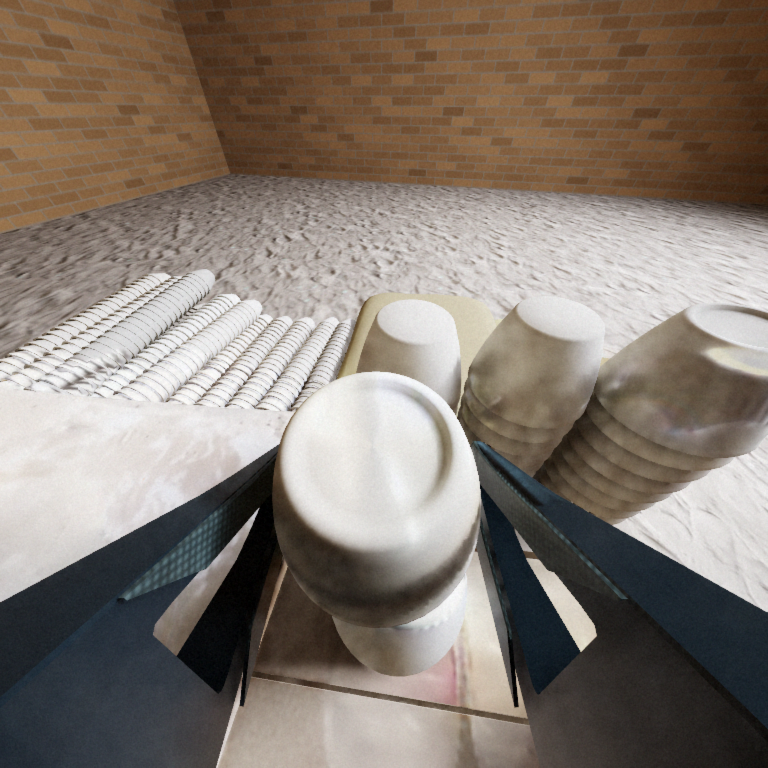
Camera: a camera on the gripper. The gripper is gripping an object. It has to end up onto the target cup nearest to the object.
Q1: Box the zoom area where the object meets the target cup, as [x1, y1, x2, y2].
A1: [160, 348, 580, 768]
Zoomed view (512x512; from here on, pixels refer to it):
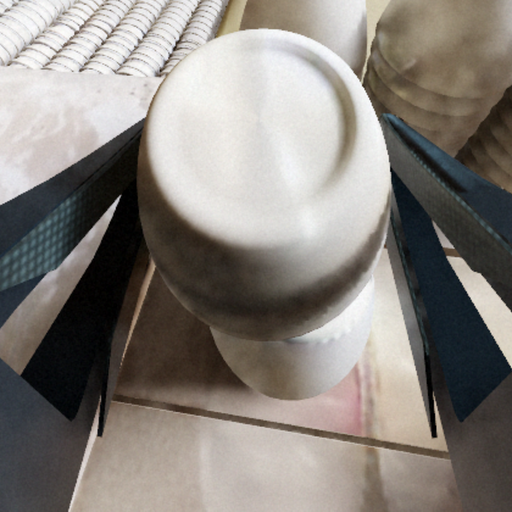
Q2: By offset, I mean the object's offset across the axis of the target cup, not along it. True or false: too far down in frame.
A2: False
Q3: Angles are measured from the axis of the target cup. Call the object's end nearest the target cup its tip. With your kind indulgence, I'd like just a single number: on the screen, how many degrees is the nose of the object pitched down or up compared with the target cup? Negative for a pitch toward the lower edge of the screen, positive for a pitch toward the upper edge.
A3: +6°
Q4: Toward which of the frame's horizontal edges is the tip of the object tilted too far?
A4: Toward the top edge
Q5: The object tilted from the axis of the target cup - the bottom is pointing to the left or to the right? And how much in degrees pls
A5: right, 1°
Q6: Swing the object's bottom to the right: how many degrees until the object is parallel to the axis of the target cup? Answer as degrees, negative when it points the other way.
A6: -1
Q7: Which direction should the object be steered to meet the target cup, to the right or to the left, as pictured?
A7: It should be steered to the right.
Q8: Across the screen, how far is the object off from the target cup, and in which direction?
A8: 8.9 mm to the left
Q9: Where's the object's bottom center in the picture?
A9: (267, 183)
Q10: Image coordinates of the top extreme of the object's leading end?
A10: (268, 82)
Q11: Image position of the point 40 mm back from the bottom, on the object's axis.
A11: (260, 130)
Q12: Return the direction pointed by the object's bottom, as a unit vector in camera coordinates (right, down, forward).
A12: [0.02, 0.60, 0.80]
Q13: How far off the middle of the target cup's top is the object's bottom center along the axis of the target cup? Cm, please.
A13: Hard to tell from nearly end-on: about 1.30 to 2.70 cm. A side view would settle it.
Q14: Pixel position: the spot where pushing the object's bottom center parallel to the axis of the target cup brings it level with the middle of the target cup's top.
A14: (267, 209)
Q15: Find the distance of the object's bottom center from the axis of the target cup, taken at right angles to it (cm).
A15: 1.57 cm
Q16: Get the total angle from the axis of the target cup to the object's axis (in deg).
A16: 7°
